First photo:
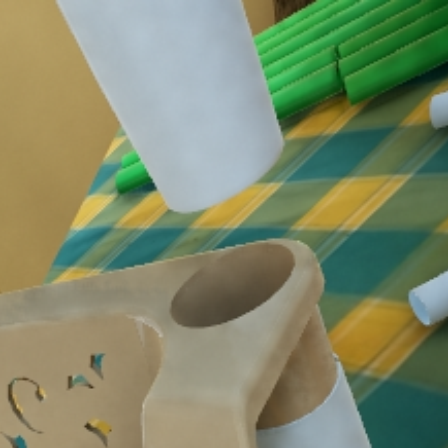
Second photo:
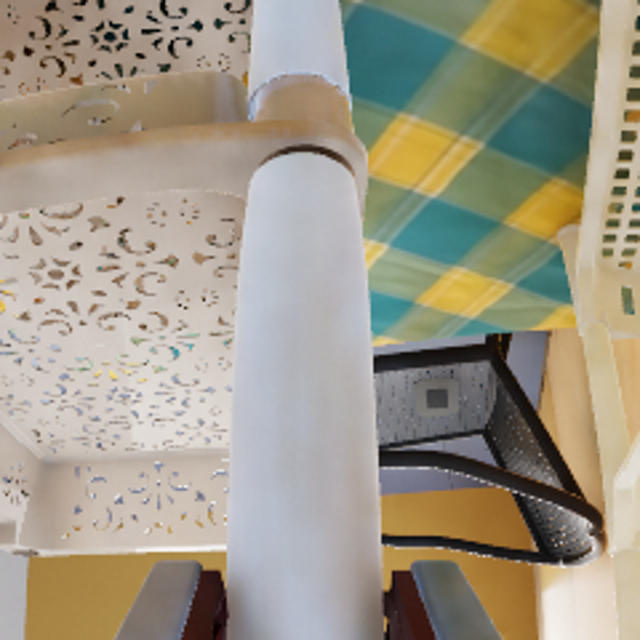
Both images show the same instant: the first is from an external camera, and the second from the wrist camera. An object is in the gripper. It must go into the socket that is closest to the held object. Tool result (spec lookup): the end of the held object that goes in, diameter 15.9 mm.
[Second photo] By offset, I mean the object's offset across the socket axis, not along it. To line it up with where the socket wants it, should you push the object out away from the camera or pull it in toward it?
Push out
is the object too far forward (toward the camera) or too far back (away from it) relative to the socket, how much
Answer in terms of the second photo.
too far forward, 8.8 mm
